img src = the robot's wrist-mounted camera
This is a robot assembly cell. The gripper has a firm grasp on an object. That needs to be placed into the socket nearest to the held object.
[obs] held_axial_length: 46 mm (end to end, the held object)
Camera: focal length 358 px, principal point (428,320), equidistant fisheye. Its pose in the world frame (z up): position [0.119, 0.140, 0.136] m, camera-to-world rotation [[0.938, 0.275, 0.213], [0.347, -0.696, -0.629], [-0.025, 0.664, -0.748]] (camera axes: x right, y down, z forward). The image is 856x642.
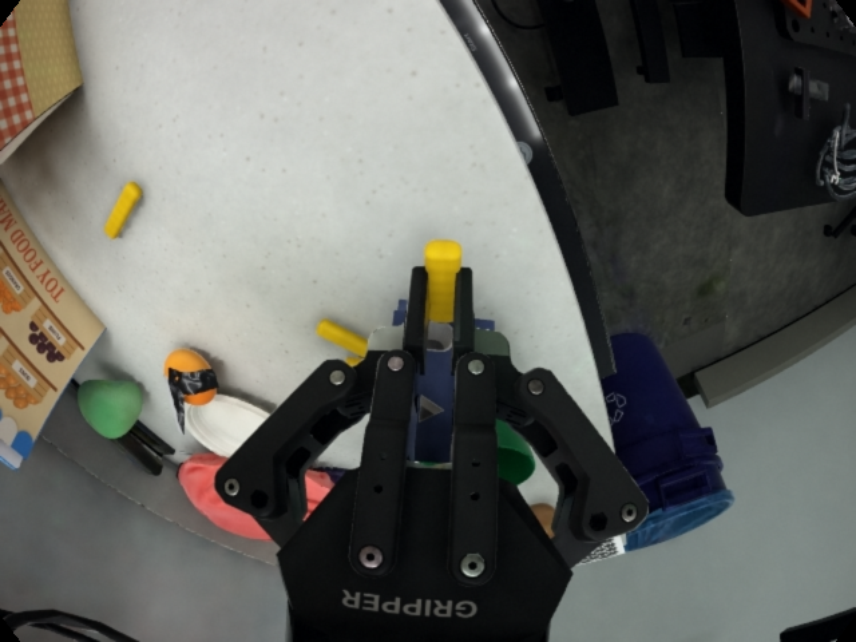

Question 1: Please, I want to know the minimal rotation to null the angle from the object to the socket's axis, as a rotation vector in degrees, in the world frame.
[12, 6, -6]
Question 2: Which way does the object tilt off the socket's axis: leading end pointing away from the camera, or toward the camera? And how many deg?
toward, 11°
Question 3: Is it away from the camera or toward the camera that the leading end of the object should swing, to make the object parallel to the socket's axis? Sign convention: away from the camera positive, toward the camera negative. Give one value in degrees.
11
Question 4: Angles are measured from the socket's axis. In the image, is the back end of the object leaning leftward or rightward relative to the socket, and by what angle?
Leftward, 10°
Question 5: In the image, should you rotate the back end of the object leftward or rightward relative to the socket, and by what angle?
Rightward, 10°
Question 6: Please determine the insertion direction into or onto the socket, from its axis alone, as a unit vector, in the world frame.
[0.20, -0.86, -0.48]
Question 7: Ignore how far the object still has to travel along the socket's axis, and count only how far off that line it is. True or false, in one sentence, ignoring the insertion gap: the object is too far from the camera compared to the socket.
True, it is too far from the camera.
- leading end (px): (442,316)
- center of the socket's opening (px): (433,335)
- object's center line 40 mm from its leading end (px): (443,255)
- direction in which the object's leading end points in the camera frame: [0.02, 0.55, 0.84]
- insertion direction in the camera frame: [-0.09, 0.34, 0.94]
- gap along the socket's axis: 3.7 mm
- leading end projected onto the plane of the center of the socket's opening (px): (440,319)
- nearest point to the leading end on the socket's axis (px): (434,333)
